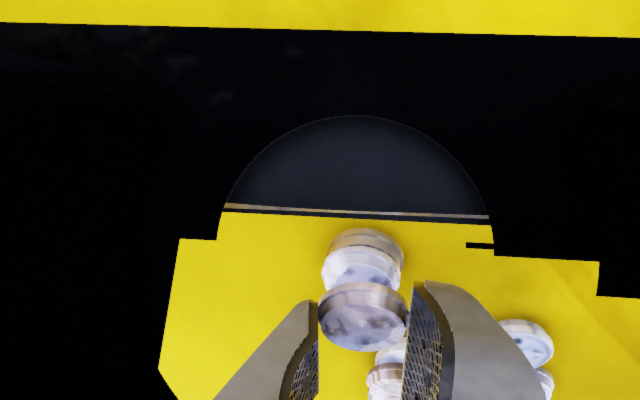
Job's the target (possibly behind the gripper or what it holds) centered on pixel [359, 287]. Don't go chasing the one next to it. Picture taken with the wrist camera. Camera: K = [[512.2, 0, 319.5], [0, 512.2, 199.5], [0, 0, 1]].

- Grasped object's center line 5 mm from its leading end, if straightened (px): [361, 324]
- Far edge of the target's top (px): [357, 308]
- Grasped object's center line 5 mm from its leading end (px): [362, 324]
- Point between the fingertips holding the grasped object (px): [363, 309]
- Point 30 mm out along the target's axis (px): [349, 370]

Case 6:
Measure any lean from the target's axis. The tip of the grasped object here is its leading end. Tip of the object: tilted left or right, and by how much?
Left by 3°
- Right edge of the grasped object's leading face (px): [409, 313]
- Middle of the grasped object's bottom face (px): [363, 309]

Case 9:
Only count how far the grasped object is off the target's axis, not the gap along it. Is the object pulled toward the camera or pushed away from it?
pulled

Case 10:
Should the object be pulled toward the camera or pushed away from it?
pushed
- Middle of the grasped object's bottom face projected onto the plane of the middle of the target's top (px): [368, 262]
